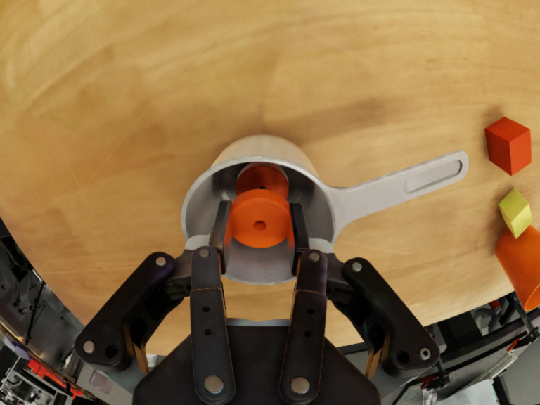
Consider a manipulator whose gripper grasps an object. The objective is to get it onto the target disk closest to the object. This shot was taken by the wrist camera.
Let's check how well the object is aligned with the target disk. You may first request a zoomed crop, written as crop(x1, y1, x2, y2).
crop(200, 150, 310, 260)
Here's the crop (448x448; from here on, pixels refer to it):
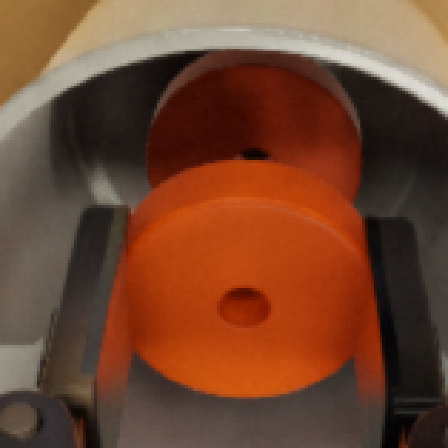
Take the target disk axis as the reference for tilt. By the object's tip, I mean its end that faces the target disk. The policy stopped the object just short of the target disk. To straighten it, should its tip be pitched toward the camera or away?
Its tip should be pitched away from the camera.
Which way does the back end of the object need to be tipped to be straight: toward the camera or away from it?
The back end needs to be tipped toward the camera.
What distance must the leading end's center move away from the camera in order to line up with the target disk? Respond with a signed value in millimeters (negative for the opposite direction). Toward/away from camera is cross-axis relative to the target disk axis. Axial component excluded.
-0.2
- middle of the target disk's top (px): (253, 166)
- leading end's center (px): (246, 262)
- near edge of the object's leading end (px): (256, 156)
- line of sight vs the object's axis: 39 degrees
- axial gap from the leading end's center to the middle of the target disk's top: 28.7 mm
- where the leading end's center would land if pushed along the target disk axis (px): (254, 167)
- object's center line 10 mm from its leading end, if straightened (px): (242, 303)
